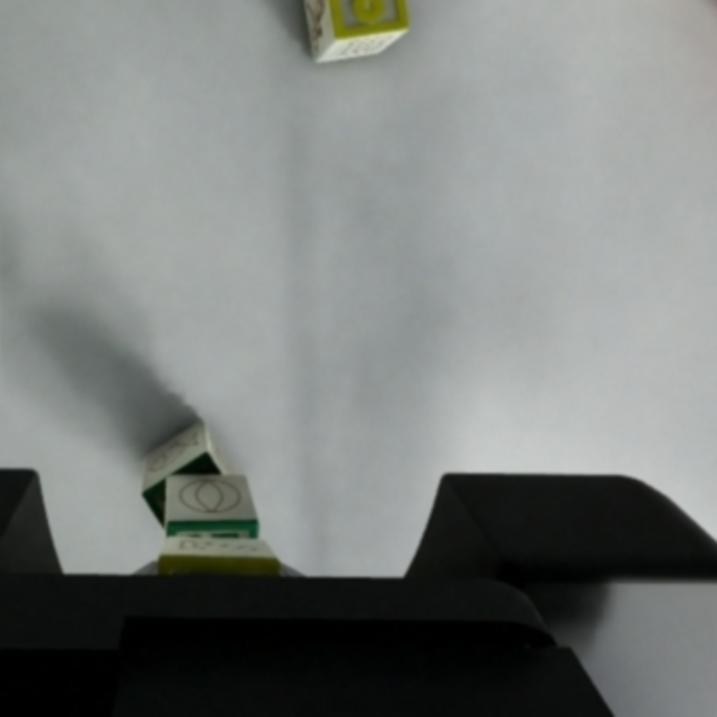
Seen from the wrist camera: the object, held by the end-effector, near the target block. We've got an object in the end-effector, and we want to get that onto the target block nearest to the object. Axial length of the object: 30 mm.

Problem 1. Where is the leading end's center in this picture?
(215, 598)

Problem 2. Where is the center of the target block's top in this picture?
(211, 567)

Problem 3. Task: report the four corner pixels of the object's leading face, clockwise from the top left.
(165, 535), (267, 538), (268, 666), (158, 663)

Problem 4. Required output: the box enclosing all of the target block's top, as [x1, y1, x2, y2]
[162, 520, 260, 615]

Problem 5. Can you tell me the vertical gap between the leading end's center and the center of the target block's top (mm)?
19 mm

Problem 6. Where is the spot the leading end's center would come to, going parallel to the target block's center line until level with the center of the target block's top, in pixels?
(210, 554)

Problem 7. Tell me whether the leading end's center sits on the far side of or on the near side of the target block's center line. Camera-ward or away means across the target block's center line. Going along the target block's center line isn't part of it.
Near side

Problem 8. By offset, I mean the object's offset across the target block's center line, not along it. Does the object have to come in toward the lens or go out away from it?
out

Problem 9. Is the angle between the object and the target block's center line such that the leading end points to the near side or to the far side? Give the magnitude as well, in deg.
Far side, 25°

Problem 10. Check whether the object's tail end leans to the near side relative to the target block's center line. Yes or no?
Yes
